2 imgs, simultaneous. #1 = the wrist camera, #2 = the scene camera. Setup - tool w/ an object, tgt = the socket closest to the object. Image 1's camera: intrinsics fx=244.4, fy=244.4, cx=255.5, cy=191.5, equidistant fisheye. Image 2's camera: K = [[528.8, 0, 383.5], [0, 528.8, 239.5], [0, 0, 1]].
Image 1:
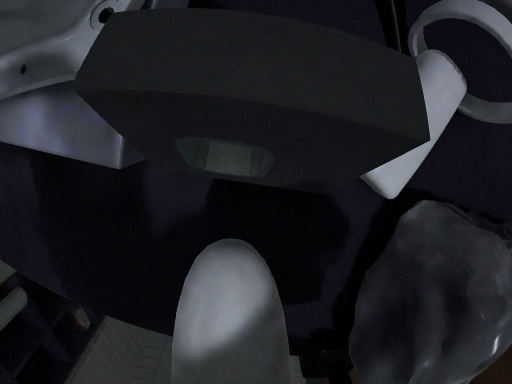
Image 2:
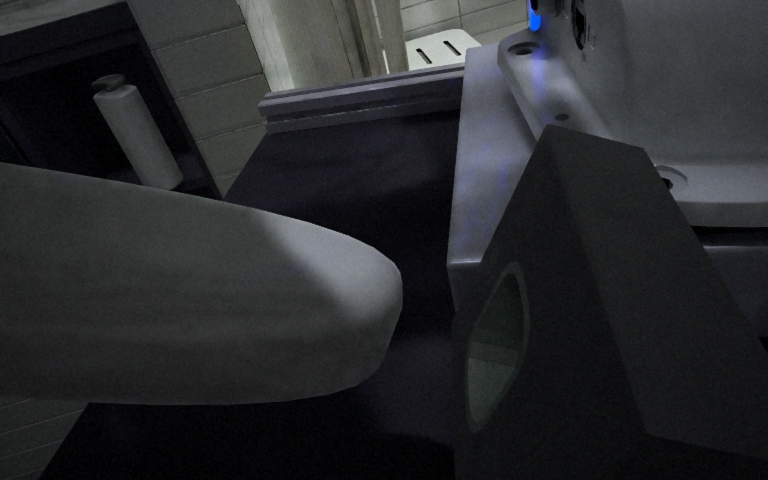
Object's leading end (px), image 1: (230, 239)
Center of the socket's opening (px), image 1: (224, 161)
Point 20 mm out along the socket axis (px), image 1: (216, 213)
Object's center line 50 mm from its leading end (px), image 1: (231, 372)
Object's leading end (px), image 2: (393, 322)
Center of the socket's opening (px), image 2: (492, 347)
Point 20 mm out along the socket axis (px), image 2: (418, 330)
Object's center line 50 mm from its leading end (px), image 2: (172, 296)
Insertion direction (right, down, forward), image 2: [0.97, 0.23, 0.08]
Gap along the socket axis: 28 mm
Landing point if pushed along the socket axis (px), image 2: (507, 347)
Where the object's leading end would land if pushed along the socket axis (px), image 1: (243, 156)
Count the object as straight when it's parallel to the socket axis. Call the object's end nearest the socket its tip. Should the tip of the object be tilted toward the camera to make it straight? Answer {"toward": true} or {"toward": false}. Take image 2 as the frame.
{"toward": true}
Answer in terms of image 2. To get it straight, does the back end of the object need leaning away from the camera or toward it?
Away from the camera
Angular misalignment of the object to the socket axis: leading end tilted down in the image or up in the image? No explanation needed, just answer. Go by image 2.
Up
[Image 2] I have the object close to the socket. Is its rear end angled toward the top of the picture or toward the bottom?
Bottom
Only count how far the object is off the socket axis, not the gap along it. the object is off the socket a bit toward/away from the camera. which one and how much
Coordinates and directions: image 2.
toward, 11 mm
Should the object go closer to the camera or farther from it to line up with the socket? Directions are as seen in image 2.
Farther
